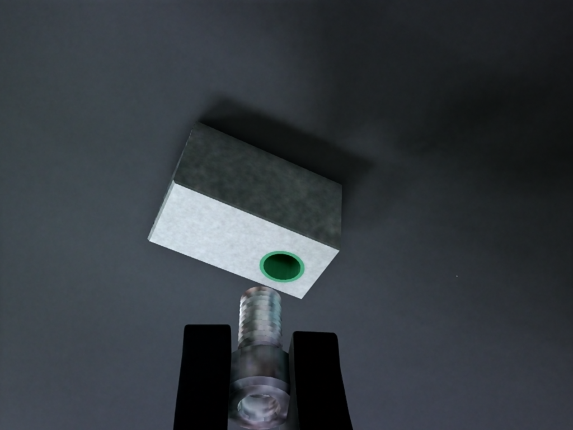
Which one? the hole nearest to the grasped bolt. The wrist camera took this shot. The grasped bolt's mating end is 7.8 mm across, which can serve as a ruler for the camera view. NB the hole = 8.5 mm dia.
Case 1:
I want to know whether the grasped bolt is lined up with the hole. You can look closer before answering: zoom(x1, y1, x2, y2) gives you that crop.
zoom(60, 110, 380, 430)
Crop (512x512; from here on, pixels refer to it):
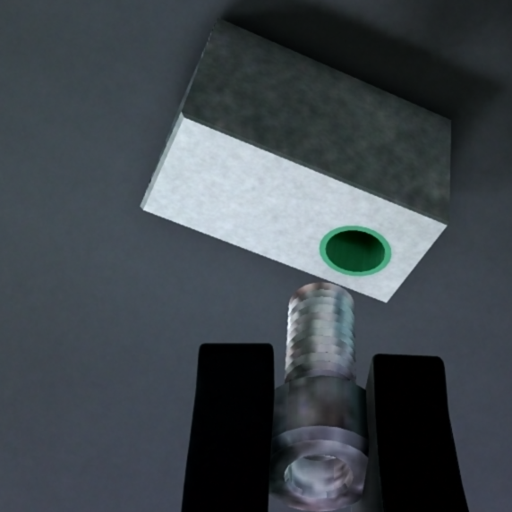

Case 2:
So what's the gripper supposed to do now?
Tilt the grasped bolt's rear end 5.5° left and 7.3° farther from the camera, pivoting on its leading end. Shift the grasped bolt 3.3 mm right and 8.7 mm farther from the camera. Then slide it straight in.

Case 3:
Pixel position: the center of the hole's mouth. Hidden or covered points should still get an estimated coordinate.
(355, 251)

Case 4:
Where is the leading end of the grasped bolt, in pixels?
(321, 306)

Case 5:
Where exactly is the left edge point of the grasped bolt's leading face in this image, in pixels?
(288, 304)

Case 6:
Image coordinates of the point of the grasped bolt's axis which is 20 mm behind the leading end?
(319, 442)

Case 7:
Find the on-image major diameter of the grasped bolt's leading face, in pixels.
66 px

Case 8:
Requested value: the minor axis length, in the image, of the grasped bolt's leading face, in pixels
48 px

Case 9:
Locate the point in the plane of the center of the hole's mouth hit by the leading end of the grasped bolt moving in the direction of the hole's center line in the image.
(337, 204)

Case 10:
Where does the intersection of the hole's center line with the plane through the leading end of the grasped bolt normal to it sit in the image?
(342, 354)
